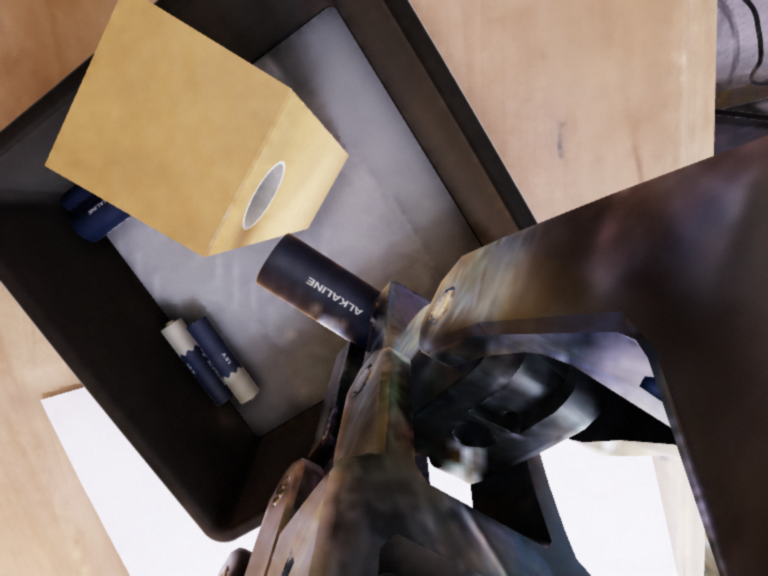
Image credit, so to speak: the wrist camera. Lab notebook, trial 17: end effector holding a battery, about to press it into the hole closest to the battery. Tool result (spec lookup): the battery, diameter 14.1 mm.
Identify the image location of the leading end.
[271, 257]
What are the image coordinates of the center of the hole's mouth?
[264, 196]
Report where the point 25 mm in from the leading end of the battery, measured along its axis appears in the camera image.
[361, 314]
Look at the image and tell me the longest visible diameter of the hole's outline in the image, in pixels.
72 px
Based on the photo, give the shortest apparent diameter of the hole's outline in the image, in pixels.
18 px
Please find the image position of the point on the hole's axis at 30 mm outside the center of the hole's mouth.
[376, 262]
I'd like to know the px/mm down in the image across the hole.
4.3
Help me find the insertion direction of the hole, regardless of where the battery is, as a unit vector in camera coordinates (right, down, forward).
[-0.86, -0.51, -0.07]
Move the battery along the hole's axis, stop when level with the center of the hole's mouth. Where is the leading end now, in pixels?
[240, 238]
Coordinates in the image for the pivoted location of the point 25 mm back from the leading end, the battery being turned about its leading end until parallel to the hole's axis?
[364, 311]
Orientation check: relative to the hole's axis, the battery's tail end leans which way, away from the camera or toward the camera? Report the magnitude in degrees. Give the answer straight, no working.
away, 2.2°
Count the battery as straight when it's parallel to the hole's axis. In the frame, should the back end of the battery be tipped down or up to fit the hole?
up
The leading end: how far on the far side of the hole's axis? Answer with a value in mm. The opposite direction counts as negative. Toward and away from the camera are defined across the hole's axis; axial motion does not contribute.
1
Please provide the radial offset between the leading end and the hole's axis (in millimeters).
11 mm
